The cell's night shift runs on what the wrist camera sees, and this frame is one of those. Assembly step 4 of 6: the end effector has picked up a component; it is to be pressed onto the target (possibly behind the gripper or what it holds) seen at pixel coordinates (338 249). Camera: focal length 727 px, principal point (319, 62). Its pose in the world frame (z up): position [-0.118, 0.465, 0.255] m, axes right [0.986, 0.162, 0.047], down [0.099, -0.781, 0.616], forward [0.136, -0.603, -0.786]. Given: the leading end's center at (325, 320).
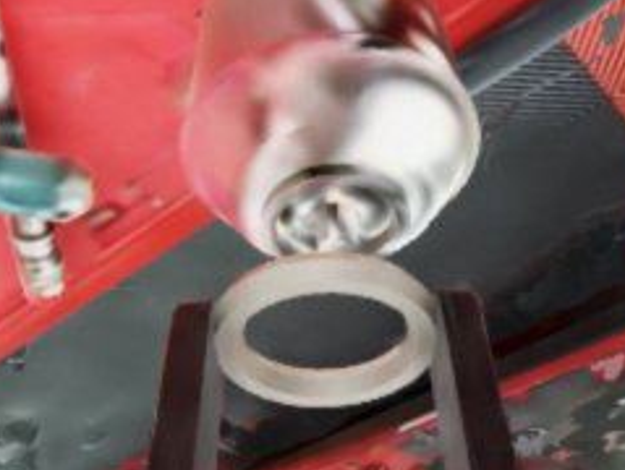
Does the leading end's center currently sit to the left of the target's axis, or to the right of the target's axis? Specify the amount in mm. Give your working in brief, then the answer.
Leading end at (325, 320), target at (338, 249)
Gap along the axis ≈ 14.6 mm
Pushed straight on, it lands at (321, 253)
Its miss has a component of 17.8 px to the left
Scale that way ≈ 5.19 px/mm
Offset = 17.8 / 5.19 = 3.4 mm
So: 3.4 mm left
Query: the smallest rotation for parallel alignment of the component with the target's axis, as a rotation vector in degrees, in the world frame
[1, 1, 0]
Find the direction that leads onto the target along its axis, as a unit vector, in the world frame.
[0.00, 0.00, -1.00]
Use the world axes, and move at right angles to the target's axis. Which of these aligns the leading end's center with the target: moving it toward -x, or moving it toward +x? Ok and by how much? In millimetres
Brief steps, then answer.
Move to the right ≈ 3.4 mm, along [0.98, 0.22, 0.00]
Move away from the viewer ≈ -0.7 mm, along [0.22, -0.98, 0.00]
x: 3.4 × 0.98 + -0.7 × 0.22 = 3.2 mm
So: 3.2 mm +x
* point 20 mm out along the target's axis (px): (346, 345)
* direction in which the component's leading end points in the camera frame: [-0.03, -0.60, 0.80]
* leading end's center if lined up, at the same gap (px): (344, 317)
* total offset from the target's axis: 3.5 mm
